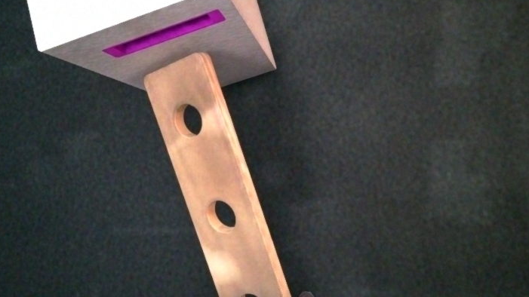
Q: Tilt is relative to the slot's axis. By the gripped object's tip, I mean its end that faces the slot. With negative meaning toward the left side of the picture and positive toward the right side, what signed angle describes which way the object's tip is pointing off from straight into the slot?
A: -4°
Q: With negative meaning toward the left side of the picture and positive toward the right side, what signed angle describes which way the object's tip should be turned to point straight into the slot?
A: +4°
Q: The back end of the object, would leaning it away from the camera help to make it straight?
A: No
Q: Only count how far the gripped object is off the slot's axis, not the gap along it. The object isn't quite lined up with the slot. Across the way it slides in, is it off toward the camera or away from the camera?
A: away
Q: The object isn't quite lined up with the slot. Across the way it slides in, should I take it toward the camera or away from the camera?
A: toward
